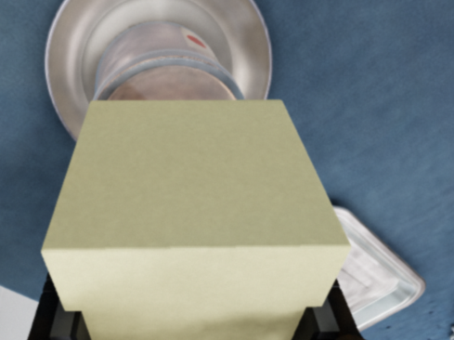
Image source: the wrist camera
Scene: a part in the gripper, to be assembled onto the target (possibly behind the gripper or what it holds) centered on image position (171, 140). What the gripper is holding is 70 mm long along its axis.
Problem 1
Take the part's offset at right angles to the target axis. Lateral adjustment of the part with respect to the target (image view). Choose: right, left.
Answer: Left
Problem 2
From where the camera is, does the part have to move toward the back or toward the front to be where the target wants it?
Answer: back
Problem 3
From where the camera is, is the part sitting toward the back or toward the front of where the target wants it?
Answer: front
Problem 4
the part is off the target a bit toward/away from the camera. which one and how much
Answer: toward, 4 mm
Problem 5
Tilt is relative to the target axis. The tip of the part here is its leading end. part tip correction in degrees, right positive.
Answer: -7
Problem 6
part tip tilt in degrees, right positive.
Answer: 7
